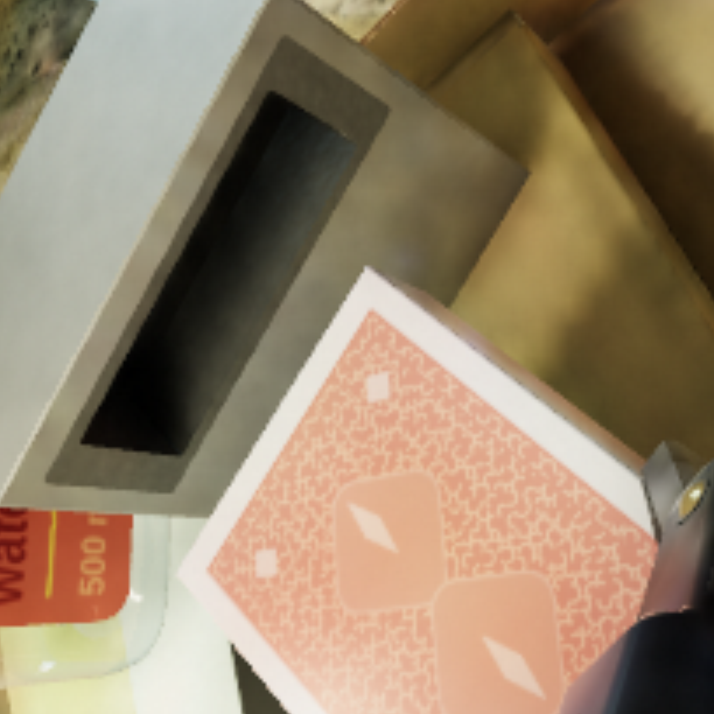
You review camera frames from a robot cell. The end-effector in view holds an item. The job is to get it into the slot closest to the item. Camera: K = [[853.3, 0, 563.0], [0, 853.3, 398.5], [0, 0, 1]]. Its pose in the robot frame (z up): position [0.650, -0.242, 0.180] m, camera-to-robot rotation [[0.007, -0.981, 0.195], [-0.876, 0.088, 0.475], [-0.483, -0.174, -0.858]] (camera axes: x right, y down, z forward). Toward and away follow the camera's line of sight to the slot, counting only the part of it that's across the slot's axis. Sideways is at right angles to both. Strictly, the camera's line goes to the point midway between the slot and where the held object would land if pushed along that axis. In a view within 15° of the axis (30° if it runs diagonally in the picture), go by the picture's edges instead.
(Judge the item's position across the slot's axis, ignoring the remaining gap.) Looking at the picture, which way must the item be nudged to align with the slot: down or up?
Up
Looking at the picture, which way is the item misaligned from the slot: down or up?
Down
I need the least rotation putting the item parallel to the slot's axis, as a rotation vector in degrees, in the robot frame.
[-3, 3, 1]
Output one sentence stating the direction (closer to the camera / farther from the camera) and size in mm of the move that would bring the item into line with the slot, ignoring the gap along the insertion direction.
Move it 20.2 mm closer to the camera.
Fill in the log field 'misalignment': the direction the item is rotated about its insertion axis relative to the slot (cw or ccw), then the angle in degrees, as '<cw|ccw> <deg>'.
cw 2
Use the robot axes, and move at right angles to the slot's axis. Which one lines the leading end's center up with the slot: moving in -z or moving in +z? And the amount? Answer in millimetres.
+z, 15.6 mm
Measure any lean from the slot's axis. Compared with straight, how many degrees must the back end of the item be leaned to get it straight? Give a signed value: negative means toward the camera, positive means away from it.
-4°
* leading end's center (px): (301, 428)
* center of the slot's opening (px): (221, 289)
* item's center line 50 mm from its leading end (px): (488, 606)
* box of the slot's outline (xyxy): [75, 88, 359, 457]
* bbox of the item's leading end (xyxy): [171, 263, 425, 573]
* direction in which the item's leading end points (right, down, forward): [-0.72, -0.55, 0.43]
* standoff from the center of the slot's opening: 18.1 mm
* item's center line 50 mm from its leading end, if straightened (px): (477, 604)
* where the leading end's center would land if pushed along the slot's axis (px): (251, 378)
